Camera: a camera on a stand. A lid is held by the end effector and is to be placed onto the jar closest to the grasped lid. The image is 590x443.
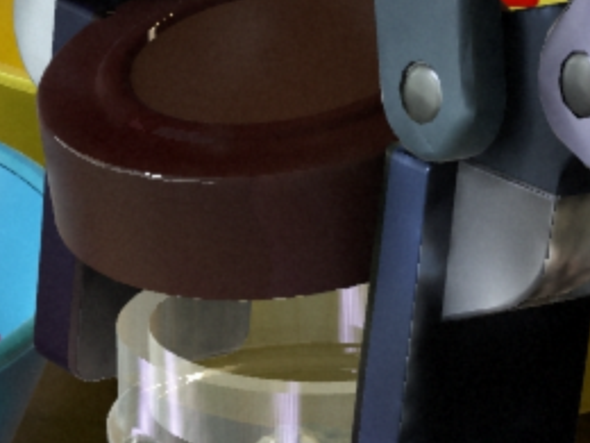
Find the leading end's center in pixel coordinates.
(296, 178)

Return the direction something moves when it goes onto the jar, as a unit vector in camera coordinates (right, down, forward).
[-0.01, 0.93, 0.36]

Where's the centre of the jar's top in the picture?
(319, 320)

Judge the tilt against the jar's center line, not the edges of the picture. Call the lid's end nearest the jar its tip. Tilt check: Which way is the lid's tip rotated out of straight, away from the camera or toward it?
The tip is rotated 10° away from the camera.

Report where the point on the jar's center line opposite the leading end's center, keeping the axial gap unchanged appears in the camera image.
(319, 178)

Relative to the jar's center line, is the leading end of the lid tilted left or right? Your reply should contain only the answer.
right

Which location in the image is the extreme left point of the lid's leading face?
(54, 208)

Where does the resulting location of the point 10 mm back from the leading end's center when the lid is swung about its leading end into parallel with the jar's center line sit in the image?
(295, 73)

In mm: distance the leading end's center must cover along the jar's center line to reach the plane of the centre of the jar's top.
13.9 mm

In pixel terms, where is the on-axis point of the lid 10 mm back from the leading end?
(280, 81)

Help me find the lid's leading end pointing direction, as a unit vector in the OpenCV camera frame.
[0.12, 0.84, 0.52]

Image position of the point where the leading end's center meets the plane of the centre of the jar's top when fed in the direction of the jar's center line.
(297, 320)
